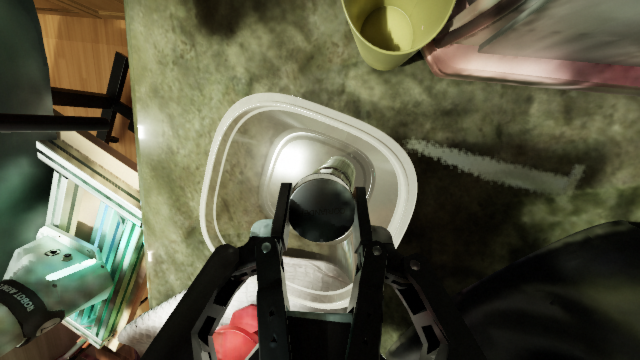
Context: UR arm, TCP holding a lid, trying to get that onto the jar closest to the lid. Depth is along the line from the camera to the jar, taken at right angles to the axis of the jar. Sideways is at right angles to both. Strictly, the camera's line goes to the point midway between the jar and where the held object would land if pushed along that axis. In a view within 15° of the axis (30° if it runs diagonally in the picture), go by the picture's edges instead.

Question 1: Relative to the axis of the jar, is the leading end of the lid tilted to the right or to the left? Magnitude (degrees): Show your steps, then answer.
Leading end at (321, 203)
10 mm back along its center line: (321, 209)
If it were straight, that would be at (318, 209)
The difference has a component of 2.7 px to the right
At about 1.56 px/mm, that's 2.7 / 1.56 = 1.7 mm
Its back end leans asin(1.7 / 10) = 10° that way, so its leading end points to the left
So: Left, 10 degrees
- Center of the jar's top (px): (326, 192)
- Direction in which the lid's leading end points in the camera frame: [0.00, -0.24, 0.97]

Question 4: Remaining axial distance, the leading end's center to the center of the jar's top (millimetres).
Hard to tell from this far: roughly 29 to 48 mm. A closer look would help.
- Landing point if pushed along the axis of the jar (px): (328, 190)
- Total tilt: 11 degrees
